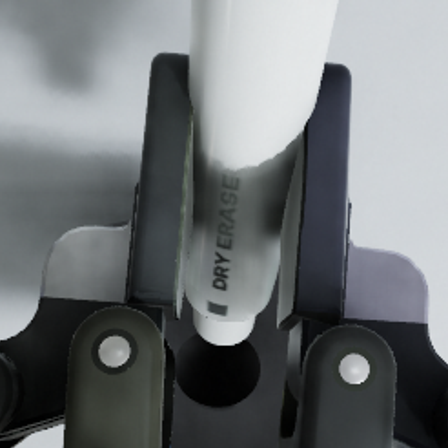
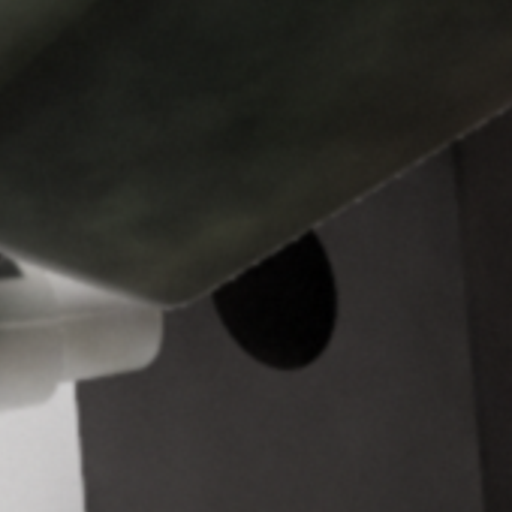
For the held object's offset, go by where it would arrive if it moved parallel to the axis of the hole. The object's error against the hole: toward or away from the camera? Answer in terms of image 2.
Away
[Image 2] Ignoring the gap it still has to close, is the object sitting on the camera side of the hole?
No
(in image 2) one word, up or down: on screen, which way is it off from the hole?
down
